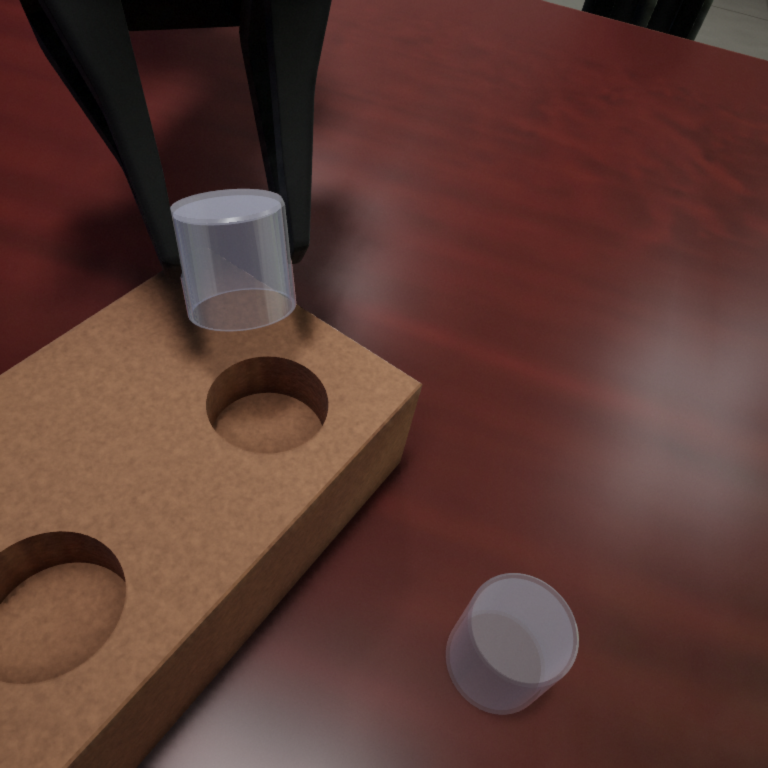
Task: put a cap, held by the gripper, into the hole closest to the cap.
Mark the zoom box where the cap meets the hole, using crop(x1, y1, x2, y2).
crop(10, 210, 390, 590)
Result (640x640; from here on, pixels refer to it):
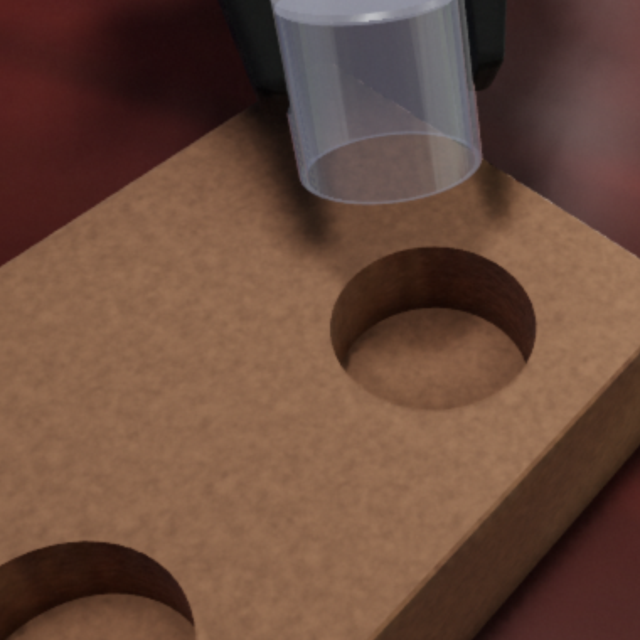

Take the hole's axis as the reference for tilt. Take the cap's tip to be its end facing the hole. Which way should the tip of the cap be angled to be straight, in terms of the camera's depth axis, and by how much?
Away from the camera, 22°

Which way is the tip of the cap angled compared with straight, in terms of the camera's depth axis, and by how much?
Toward the camera, 22°

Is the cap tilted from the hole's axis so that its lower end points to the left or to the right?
Right

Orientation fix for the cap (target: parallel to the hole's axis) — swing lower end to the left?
Yes

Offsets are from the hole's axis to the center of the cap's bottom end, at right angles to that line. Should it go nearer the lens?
Yes

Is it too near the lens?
No

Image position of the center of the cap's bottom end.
(392, 165)

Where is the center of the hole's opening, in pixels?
(434, 323)

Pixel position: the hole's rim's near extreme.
(437, 410)

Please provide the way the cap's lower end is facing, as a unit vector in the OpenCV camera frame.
[0.03, 0.86, 0.50]

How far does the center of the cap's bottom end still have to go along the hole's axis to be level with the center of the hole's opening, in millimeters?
14.1 mm

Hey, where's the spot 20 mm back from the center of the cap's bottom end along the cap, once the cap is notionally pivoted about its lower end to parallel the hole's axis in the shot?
(387, 53)

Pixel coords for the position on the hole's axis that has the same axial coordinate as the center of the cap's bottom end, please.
(434, 259)

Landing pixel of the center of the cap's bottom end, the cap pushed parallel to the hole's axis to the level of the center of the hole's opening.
(394, 232)
